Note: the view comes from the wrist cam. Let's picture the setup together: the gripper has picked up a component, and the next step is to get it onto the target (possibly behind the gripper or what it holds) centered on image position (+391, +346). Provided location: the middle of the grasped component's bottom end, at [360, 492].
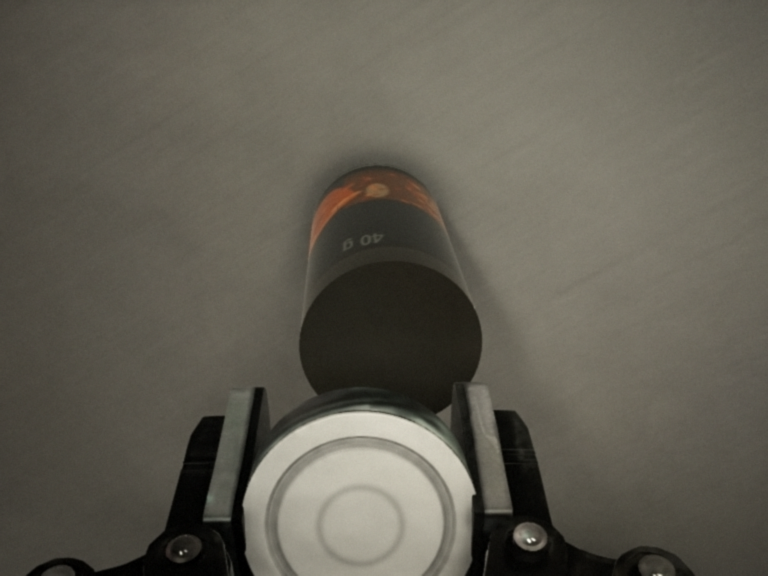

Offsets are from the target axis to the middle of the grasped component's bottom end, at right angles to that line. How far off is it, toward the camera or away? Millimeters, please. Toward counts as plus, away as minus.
-10.7 mm

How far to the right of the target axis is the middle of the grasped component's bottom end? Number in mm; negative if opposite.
-8.1

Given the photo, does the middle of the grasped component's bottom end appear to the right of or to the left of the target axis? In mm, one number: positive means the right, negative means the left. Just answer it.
-8.1

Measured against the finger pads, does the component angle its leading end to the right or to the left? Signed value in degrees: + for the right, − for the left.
-1.1

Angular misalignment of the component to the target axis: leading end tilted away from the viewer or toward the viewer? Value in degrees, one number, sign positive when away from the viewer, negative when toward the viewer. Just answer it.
+10.4

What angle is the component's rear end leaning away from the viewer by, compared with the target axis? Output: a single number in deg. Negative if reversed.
-10.4
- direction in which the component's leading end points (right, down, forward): [-0.03, -0.20, 0.98]
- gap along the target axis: 37.3 mm
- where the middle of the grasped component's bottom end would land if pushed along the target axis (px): [357, 392]
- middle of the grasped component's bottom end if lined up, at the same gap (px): [401, 439]
